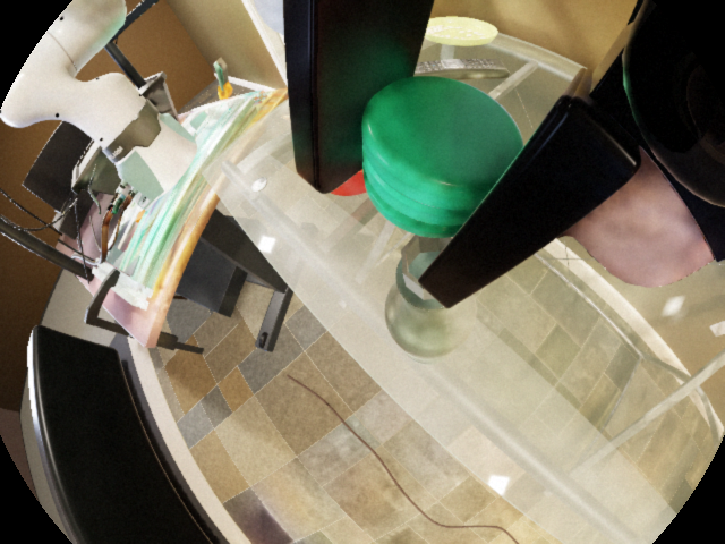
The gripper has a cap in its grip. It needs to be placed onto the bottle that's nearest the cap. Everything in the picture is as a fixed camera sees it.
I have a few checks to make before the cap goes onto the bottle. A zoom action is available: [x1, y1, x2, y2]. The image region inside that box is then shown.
[310, 20, 580, 290]
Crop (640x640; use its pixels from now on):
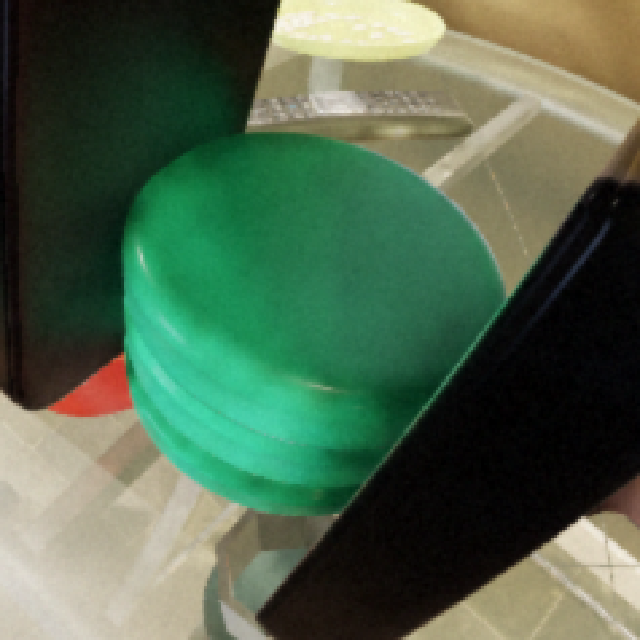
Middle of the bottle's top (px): [289, 564]
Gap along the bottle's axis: 36.6 mm
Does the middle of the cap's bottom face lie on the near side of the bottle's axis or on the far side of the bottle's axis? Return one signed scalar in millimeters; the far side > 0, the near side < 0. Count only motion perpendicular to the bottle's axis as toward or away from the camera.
0.1
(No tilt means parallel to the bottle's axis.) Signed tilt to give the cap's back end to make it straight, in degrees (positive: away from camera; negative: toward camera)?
+6°
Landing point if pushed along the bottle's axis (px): [287, 563]
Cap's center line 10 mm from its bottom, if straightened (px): [280, 279]
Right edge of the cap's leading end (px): [431, 394]
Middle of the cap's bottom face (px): [285, 373]
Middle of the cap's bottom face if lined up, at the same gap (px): [288, 374]
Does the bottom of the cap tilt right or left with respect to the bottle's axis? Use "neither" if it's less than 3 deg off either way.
Left
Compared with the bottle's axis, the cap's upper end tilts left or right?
Right
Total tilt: 14 deg
